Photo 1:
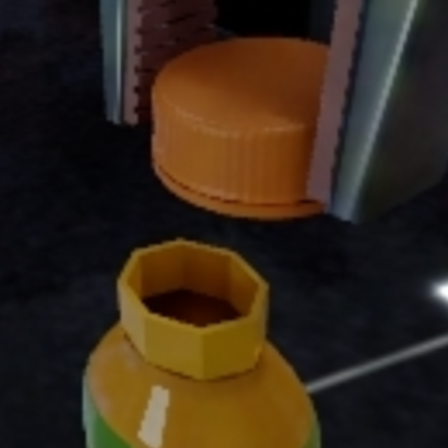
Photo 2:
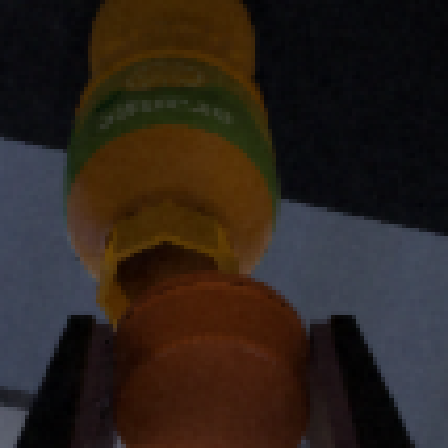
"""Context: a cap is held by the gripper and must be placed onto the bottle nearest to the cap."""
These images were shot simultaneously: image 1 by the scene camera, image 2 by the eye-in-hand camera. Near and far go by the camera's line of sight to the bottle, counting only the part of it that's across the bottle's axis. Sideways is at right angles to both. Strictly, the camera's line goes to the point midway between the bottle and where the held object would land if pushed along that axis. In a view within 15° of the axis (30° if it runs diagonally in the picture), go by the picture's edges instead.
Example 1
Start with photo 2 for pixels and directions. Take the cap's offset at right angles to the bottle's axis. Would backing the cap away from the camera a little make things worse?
No

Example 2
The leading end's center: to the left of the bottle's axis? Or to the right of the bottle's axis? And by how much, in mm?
7 mm right

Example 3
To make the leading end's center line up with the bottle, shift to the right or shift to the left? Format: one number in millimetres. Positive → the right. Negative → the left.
-7

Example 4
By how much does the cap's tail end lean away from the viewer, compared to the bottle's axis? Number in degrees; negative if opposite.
3

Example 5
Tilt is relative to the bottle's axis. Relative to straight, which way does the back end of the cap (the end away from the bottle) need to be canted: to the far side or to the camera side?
Camera side

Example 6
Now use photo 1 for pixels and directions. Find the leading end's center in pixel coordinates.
(254, 157)

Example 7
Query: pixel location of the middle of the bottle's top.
(190, 283)

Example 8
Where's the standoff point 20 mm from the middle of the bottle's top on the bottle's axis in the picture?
(188, 209)

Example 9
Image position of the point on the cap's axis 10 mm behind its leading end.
(253, 113)

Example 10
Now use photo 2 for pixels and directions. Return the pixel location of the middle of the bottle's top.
(168, 297)

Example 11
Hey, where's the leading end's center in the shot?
(210, 354)

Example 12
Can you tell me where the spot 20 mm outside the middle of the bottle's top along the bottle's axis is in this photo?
(167, 353)

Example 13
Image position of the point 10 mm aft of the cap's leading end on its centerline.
(211, 391)

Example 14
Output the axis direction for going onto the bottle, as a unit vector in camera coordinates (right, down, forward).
[0.00, -0.52, 0.85]

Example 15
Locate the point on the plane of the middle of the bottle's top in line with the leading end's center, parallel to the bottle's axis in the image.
(206, 262)

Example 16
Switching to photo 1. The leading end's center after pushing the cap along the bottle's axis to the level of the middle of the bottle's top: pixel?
(249, 285)
